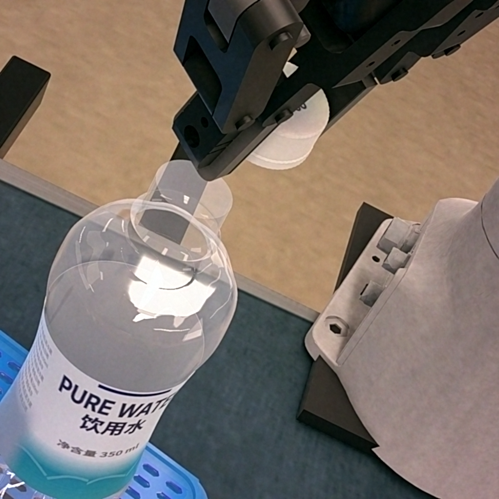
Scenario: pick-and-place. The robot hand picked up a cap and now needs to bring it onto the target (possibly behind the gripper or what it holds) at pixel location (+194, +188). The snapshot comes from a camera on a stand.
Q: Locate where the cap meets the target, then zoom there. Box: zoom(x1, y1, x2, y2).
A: zoom(120, 40, 380, 300)
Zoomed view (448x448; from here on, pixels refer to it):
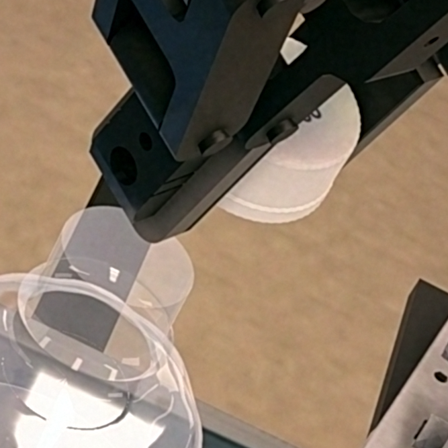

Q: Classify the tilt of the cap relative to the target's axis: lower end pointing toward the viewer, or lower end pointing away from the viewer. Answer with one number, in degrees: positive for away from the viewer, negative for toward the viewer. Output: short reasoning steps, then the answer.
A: If it were straight, the cap would be seen about 55° from end-on
It's seen about 47° from end-on
Its top leans 55 - 47 = 8° toward the viewer, so its lower end points away from the viewer
So: 8

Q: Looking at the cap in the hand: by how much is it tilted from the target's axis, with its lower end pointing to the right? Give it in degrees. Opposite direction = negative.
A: -3

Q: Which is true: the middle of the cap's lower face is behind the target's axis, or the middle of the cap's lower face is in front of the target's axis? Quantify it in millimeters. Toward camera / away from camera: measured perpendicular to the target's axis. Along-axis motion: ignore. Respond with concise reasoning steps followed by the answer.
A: Lower end at [247, 150], target at [128, 256]
Gap along the axis ≈ 28.2 mm
Pushed straight on, it lands at [185, 266]
Its miss has a component of 17.5 px away from the viewer
Scale that way ≈ 3.52 px/mm
Offset = 17.5 / 3.52 = 5.0 mm
So: 5.0 mm behind

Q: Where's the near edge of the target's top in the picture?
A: [106, 296]

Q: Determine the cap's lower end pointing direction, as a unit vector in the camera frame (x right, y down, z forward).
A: [-0.39, 0.54, 0.75]
